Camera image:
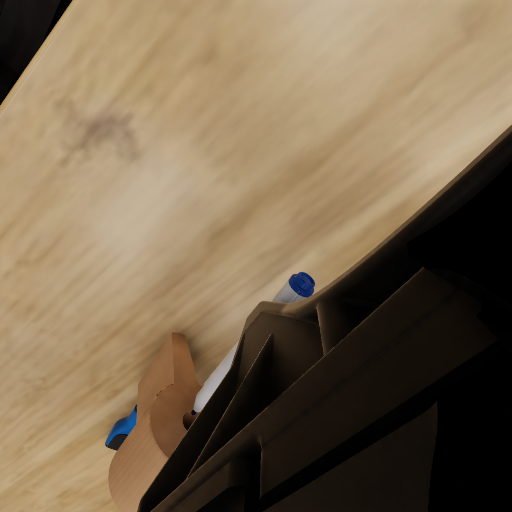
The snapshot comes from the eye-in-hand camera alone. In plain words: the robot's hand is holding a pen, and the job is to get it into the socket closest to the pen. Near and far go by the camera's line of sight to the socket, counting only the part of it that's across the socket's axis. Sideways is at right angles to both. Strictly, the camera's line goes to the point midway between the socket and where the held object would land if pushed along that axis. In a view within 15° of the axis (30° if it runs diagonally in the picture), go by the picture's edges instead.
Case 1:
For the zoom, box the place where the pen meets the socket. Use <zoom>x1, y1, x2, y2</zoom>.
<zoom>140, 360, 240, 460</zoom>
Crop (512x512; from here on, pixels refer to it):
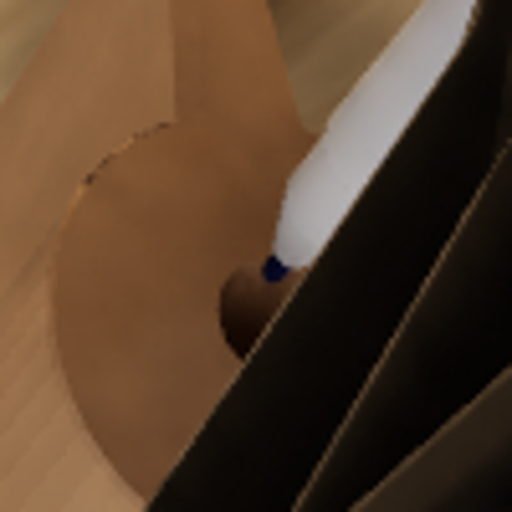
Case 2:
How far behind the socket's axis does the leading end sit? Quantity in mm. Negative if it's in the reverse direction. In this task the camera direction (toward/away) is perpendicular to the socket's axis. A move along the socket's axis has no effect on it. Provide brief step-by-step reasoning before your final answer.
Leading end at [269, 275], socket at [274, 318]
Gap along the axis ≈ 0.6 mm
Pushed straight in, it lands at [266, 278]
Its miss has a component of 23.2 px away from the viewer
Scale that way ≈ 8.92 px/mm
Offset = 23.2 / 8.92 = 2.6 mm
Answer: +2.6
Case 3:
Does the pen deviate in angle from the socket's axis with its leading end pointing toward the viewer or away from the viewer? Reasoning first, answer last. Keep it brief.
If it were straight, the pen would be seen about 40° from end-on
It's seen about 37° from end-on
Its back end leans 40 - 37 = 3° toward the viewer, so its leading end points away from the viewer
Answer: away
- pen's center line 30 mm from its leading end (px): [415, 103]
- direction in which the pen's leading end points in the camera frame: [-0.51, 0.72, 0.47]
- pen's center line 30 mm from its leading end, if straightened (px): [422, 88]
